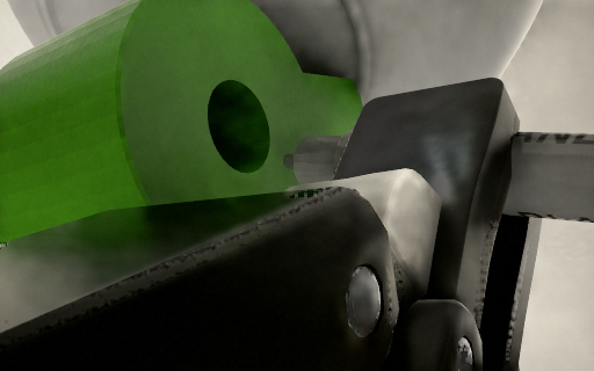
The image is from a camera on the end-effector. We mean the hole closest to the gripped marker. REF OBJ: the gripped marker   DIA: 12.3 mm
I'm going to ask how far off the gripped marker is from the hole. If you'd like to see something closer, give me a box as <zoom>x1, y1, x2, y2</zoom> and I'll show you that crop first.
<zoom>70, 0, 380, 310</zoom>
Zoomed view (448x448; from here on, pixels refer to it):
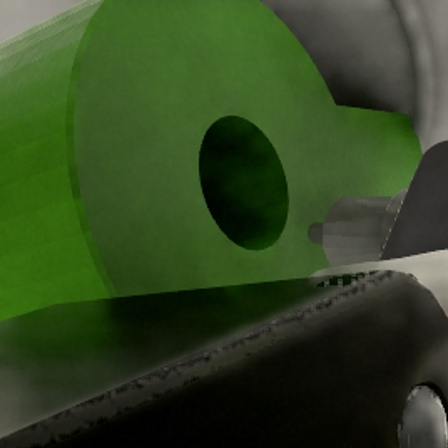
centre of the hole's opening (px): [246, 183]
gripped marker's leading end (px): [310, 232]
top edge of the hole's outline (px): [228, 115]
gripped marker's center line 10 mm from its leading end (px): [369, 236]
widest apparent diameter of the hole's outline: 139 px
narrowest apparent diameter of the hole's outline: 84 px
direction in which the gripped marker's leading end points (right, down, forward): [-0.73, -0.07, 0.68]
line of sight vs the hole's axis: 52°
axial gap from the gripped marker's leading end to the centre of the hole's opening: 3.3 mm
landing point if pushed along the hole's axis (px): [290, 237]
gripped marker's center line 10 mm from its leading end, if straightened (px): [375, 217]
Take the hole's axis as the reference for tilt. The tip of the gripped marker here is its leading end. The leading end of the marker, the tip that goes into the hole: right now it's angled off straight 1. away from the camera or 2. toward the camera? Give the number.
1
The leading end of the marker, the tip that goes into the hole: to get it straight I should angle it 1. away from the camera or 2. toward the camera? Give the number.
2
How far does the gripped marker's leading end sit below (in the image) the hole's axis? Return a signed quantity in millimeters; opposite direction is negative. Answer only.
8.1
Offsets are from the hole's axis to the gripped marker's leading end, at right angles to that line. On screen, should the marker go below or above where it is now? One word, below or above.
above
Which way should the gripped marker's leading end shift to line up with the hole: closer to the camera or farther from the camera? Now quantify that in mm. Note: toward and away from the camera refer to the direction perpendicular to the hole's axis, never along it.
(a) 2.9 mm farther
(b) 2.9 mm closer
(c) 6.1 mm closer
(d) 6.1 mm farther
c
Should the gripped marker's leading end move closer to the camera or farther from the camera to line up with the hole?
closer
